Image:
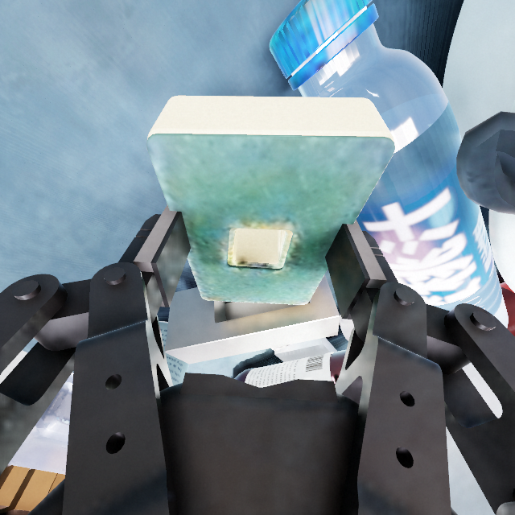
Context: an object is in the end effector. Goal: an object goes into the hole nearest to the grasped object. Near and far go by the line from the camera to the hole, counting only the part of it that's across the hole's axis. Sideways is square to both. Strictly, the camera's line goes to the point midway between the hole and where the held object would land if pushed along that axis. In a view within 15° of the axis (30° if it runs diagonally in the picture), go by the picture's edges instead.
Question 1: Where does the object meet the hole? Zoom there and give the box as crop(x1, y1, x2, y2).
crop(0, 20, 310, 330)
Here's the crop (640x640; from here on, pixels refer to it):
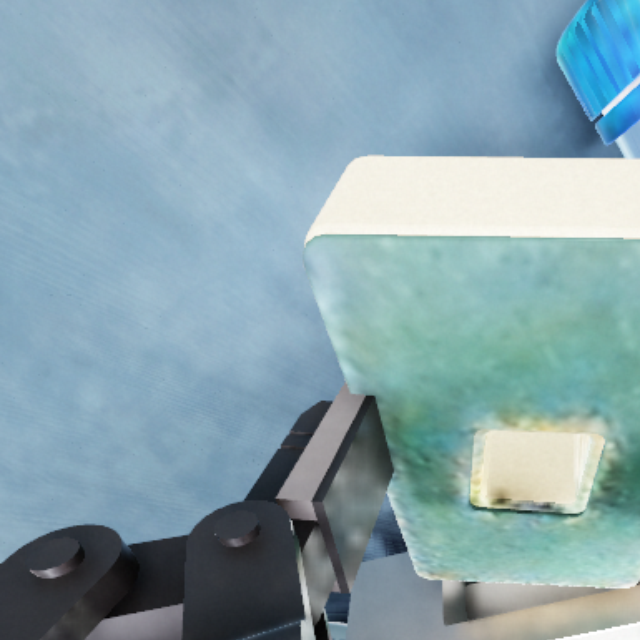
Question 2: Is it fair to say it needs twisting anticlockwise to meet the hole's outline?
Yes
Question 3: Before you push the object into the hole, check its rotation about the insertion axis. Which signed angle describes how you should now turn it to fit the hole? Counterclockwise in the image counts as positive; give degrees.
+9°
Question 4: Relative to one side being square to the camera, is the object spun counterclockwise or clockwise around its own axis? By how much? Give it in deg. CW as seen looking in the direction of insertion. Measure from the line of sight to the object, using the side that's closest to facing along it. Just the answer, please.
2° counterclockwise
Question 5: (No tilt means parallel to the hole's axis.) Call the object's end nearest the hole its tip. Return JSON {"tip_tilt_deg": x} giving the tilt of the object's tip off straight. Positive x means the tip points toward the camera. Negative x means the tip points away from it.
{"tip_tilt_deg": -7}
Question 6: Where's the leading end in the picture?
[527, 547]
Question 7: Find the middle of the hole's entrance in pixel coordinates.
[536, 569]
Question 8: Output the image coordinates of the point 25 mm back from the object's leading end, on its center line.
[530, 505]
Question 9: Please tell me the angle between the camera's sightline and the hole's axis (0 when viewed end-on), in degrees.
30
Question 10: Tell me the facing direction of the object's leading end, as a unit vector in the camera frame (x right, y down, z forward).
[-0.05, 0.58, 0.81]
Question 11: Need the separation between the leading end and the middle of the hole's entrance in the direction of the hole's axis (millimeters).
15.0
